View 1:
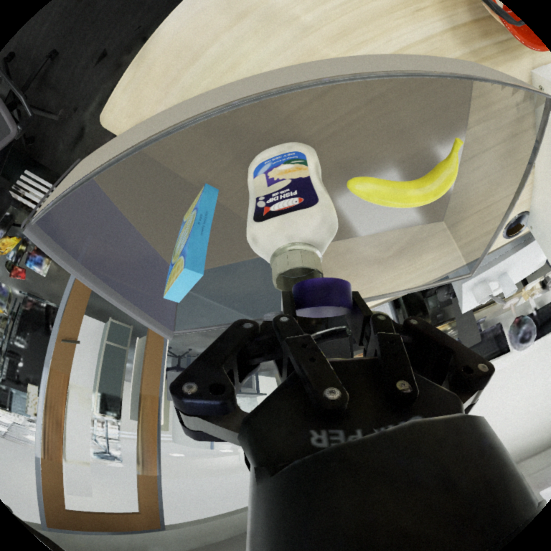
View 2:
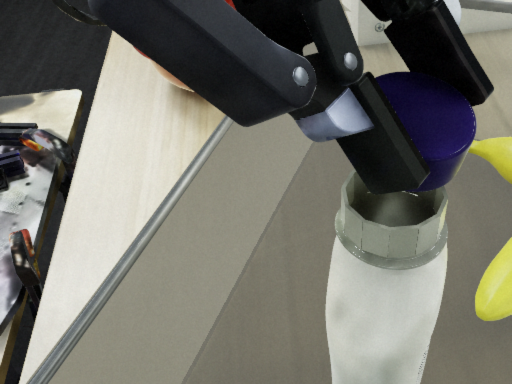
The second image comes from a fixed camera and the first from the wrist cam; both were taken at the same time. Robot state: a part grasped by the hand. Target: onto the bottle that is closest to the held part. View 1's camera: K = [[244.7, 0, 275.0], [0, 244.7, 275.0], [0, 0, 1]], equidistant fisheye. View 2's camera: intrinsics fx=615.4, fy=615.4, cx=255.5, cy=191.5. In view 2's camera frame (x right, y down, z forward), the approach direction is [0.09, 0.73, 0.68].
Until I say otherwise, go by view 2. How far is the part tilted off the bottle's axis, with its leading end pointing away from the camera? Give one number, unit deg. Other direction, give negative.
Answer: 10
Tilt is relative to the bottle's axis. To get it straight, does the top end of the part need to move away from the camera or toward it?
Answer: Away
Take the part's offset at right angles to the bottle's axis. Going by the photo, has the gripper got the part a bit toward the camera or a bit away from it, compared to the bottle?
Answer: A bit away from the camera, 15 mm.
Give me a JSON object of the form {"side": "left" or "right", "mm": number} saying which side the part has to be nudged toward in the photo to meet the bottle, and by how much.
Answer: {"side": "left", "mm": 1}
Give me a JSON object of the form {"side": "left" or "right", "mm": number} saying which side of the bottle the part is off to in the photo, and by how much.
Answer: {"side": "right", "mm": 1}
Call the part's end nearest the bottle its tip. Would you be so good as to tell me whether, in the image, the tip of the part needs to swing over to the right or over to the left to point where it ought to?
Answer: It needs to swing 11° over to the right.
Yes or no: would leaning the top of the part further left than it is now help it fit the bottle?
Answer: yes
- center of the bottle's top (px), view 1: (298, 281)
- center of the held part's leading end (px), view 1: (321, 286)
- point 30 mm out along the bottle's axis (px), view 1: (303, 320)
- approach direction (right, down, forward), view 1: [-0.06, -0.83, 0.55]
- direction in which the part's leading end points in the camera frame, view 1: [0.01, -0.94, 0.33]
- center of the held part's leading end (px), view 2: (402, 145)
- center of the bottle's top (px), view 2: (394, 192)
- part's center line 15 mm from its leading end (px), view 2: (414, 117)
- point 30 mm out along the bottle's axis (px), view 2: (400, 122)
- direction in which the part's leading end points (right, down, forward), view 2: [-0.07, 0.57, 0.82]
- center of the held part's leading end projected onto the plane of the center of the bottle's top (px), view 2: (400, 164)
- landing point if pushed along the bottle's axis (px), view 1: (319, 276)
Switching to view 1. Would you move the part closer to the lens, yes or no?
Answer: No
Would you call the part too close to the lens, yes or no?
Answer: Yes
